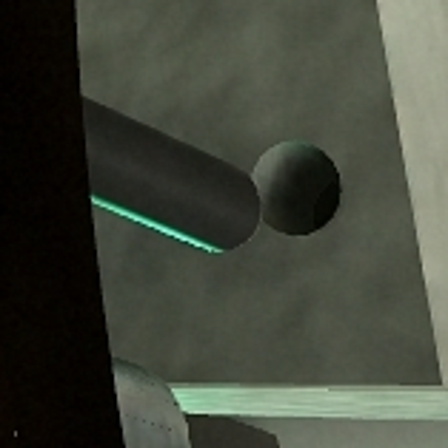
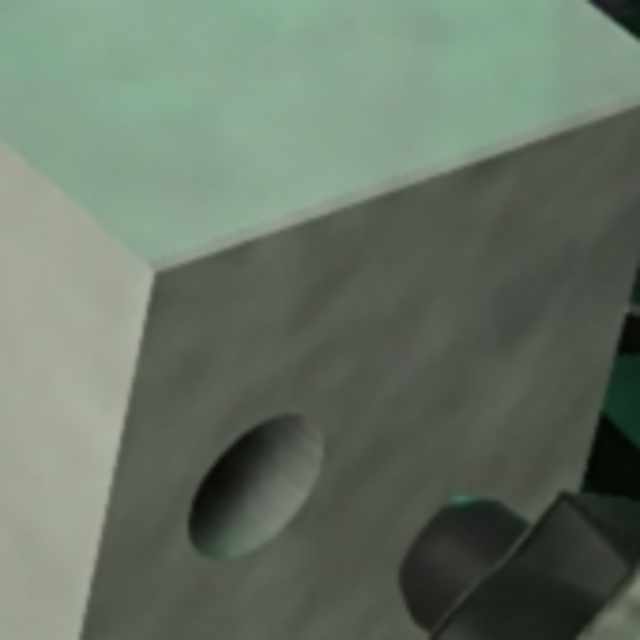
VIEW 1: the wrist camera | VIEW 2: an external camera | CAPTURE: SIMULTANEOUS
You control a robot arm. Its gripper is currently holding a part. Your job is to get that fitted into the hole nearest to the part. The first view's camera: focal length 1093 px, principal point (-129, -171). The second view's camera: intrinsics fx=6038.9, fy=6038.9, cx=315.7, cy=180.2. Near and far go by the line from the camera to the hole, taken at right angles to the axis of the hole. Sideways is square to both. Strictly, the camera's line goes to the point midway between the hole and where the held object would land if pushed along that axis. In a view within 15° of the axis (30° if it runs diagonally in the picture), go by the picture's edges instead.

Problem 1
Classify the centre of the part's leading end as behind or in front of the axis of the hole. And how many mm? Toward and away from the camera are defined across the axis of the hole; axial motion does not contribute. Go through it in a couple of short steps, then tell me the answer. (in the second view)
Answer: The second view: leading end at (434, 544), hole at (256, 487)
The first view: leading end at (235, 213), hole at (294, 187)
Let g be the gap along the axis, d the offset away from the second view's camera, and s the offset downward in the second view
s ≈ -4.5 mm
In the second view it looks 10.4 mm out along the axis: 0.84 g + 0.54 d = 10.4
In the first view it looks 4.1 mm out along the axis: 0.46 g + 0.87 d - 0.2 s = 4.1
Solving: g = 15.2 mm, d = -4.3 mm
Final answer: In front, 4.3 mm

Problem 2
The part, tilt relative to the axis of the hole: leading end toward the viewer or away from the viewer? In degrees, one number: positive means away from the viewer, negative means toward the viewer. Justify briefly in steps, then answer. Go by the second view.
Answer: If it were straight, the part would be seen about 59° from end-on
It's seen about 71° from end-on
Its rear end leans 71 - 59 = 12° away from the viewer, so its leading end points toward the viewer
Final answer: -12
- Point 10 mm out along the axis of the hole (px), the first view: (254, 166)
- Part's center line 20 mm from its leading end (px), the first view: (100, 154)
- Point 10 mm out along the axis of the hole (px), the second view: (359, 577)
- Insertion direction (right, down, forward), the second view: [-0.64, -0.53, 0.56]
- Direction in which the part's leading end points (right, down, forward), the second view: [-0.76, -0.54, 0.37]
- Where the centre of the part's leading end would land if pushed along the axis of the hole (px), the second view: (276, 408)
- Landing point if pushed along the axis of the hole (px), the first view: (298, 241)
